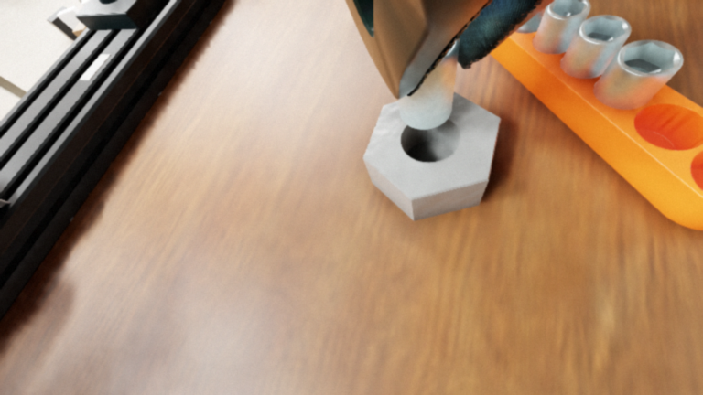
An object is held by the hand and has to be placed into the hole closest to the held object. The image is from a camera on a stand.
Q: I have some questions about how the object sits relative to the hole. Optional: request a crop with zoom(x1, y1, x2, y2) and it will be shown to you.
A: zoom(360, 60, 500, 200)
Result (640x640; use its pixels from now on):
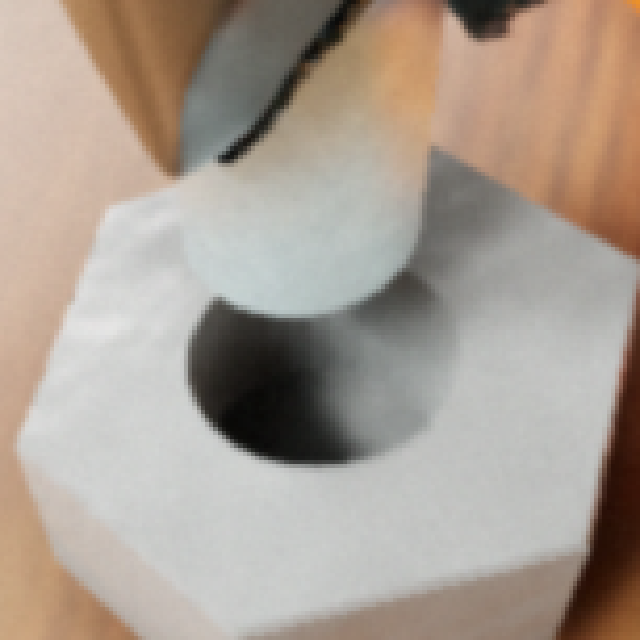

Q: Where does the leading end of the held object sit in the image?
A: x=299, y=228

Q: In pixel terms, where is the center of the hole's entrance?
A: x=320, y=354

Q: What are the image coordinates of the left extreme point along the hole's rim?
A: x=186, y=362

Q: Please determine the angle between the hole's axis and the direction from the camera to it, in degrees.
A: 37

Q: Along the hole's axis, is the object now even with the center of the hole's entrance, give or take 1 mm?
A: No

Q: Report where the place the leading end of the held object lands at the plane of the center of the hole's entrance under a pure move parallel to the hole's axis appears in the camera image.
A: x=300, y=279

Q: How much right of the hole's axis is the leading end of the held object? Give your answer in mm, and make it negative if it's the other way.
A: -1.2

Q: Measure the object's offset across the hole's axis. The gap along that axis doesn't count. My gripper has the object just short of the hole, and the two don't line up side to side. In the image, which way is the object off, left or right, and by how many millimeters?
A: Left, 1.2 mm

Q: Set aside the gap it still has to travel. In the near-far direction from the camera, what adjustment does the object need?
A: Move it nearer the camera.

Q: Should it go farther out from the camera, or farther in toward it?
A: Farther in toward the camera, 5.9 mm.
